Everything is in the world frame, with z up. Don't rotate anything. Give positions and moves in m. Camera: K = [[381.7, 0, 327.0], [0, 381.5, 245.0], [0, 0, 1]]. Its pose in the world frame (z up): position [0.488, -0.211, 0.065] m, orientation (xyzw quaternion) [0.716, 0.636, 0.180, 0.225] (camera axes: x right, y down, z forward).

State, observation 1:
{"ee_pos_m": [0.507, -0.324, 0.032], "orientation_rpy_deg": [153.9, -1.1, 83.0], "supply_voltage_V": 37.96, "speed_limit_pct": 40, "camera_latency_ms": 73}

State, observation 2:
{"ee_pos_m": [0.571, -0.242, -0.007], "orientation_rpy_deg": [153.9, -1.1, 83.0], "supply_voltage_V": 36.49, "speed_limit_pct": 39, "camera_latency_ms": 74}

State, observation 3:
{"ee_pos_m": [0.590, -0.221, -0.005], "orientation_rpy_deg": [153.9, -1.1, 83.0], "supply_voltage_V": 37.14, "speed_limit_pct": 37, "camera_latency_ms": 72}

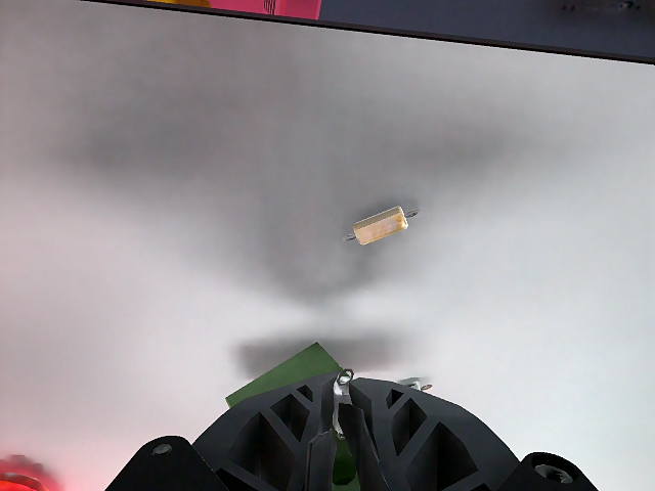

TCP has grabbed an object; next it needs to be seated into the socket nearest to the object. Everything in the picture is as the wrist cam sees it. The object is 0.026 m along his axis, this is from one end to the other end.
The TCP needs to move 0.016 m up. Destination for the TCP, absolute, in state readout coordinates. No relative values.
[0.590, -0.221, 0.011]
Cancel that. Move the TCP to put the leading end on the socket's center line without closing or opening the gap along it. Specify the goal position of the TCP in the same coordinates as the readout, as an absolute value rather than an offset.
[0.590, -0.223, 0.002]
